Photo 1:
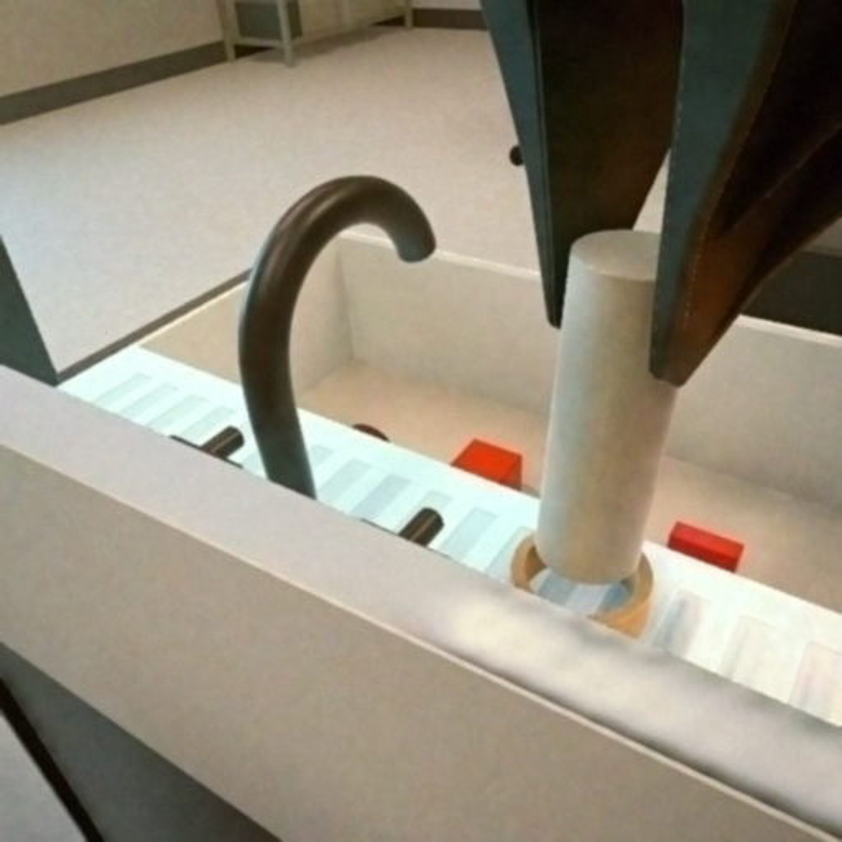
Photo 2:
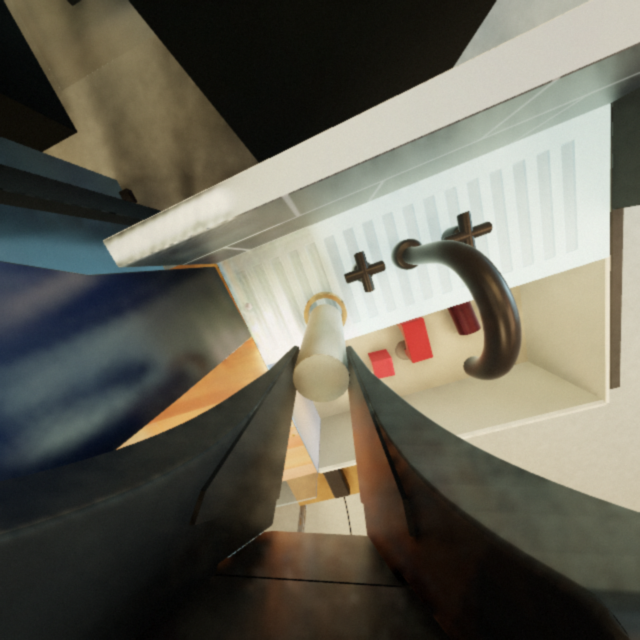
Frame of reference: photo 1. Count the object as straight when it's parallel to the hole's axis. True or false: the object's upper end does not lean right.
false
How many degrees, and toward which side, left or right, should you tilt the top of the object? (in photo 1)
3 degrees, left
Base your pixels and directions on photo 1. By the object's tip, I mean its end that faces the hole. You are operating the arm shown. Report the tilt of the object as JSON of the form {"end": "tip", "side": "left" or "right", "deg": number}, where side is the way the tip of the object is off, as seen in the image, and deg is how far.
{"end": "tip", "side": "left", "deg": 3}
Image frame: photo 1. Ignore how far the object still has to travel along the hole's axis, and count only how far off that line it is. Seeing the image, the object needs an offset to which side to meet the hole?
The left
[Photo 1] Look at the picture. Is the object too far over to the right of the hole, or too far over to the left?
right
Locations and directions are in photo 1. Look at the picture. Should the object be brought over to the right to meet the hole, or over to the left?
left
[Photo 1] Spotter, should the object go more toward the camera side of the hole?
Yes
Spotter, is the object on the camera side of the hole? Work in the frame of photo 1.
No
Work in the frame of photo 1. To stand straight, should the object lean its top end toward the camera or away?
toward
